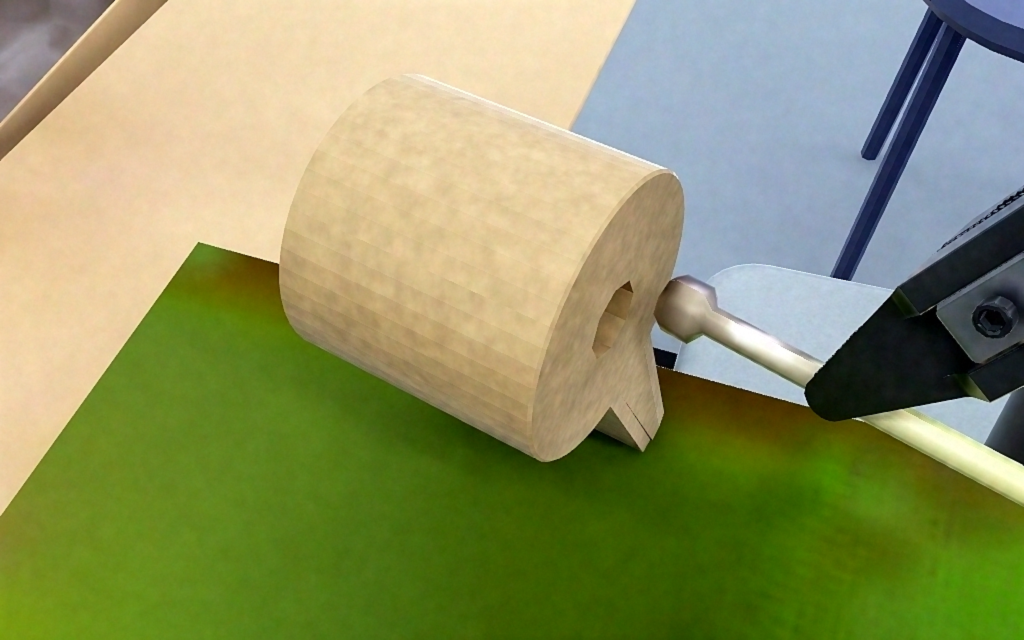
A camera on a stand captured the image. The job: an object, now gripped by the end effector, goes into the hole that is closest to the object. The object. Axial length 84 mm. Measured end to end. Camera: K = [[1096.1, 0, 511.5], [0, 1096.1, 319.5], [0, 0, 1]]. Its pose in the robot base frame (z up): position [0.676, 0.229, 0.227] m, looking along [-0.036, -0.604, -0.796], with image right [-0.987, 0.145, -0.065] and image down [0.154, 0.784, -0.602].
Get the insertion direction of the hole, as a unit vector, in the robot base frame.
[0.76, -0.65, 0.00]
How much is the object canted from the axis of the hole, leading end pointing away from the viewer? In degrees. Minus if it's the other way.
5
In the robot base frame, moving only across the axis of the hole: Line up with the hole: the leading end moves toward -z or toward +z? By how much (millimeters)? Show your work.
Move toward the bottom of the picture ≈ 7.4 mm, along [0.53, 0.62, -0.57]
Move away from the viewer ≈ -6.9 mm, along [-0.37, -0.43, -0.82]
z: 7.4 × -0.57 + -6.9 × -0.82 = 1.4 mm
=> 1.4 mm +z
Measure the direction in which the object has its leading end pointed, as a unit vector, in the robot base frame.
[0.68, -0.73, -0.03]
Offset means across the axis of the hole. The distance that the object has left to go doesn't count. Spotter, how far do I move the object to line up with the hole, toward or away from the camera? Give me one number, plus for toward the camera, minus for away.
+6.9 mm
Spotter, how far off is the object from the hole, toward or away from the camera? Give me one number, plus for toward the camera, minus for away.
-6.9 mm
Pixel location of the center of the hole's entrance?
[613, 320]
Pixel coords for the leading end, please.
[667, 298]
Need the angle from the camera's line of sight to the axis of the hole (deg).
73
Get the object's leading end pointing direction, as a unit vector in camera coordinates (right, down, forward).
[-0.77, -0.45, 0.44]
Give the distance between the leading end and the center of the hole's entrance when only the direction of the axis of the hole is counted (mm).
5.6
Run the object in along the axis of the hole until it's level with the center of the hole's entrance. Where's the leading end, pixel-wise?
[639, 286]
